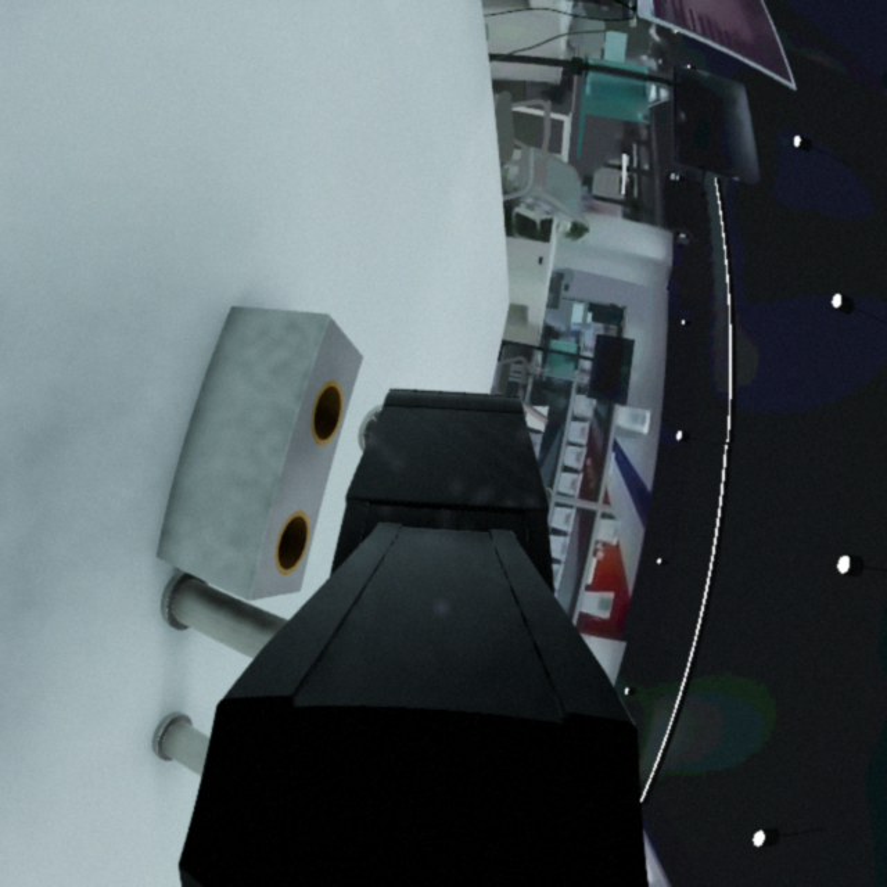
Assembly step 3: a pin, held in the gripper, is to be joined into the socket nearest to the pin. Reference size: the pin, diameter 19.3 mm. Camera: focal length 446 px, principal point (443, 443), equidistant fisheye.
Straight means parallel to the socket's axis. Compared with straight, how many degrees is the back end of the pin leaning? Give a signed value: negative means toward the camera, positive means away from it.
-26°
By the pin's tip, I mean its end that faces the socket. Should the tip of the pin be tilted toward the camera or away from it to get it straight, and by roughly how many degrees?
Toward the camera, 26°
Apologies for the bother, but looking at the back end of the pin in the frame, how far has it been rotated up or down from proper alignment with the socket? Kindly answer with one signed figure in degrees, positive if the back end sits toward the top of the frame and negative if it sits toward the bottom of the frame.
-11°
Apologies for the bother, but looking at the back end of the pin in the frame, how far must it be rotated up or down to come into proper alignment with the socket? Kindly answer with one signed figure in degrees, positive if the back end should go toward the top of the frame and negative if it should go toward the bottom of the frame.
+11°
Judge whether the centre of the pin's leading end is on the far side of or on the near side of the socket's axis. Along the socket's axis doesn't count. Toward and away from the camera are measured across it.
near side
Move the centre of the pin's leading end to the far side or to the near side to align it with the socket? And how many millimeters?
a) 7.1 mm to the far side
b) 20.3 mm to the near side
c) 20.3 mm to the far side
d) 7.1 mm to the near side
a
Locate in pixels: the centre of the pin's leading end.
(380, 430)
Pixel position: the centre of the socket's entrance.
(328, 413)
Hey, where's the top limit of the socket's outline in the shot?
(333, 386)
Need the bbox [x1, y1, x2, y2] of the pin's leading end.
[357, 403, 401, 456]
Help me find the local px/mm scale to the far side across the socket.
1.2
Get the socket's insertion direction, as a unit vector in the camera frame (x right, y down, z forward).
[-0.96, -0.20, 0.20]
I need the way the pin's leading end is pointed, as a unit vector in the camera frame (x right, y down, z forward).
[-0.73, -0.35, 0.59]
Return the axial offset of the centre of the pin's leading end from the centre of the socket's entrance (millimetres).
24.3 mm
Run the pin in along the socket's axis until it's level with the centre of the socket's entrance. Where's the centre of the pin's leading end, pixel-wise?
(318, 417)
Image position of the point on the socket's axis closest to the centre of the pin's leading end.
(387, 425)
